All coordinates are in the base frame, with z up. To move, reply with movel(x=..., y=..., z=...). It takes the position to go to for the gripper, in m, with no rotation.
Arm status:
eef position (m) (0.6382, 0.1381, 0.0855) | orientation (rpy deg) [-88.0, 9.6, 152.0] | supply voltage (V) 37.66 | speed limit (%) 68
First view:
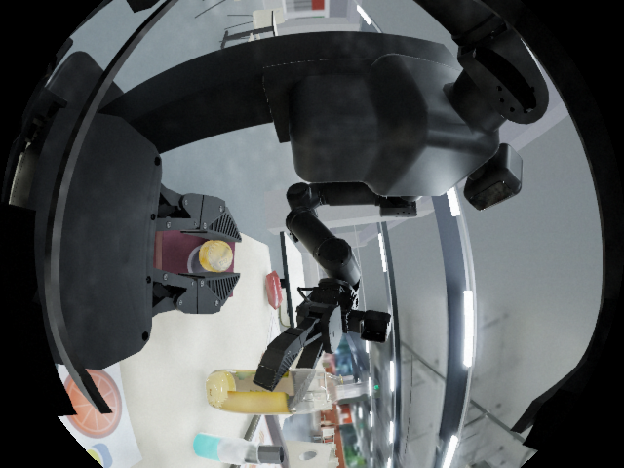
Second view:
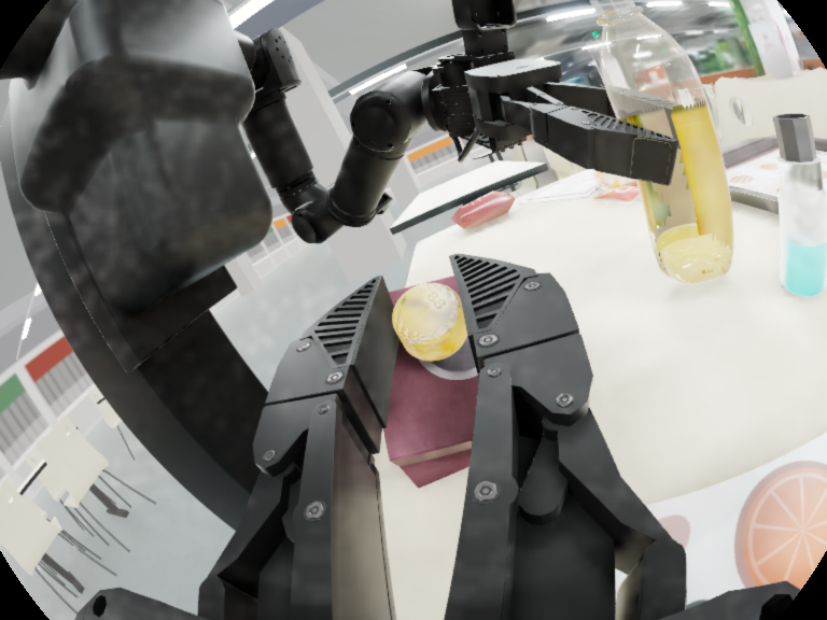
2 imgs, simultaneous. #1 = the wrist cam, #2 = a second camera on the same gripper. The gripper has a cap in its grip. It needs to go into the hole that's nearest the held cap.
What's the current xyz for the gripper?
(0.6382, 0.1381, 0.0855)
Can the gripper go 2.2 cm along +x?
movel(x=0.6602, y=0.1381, z=0.0855)
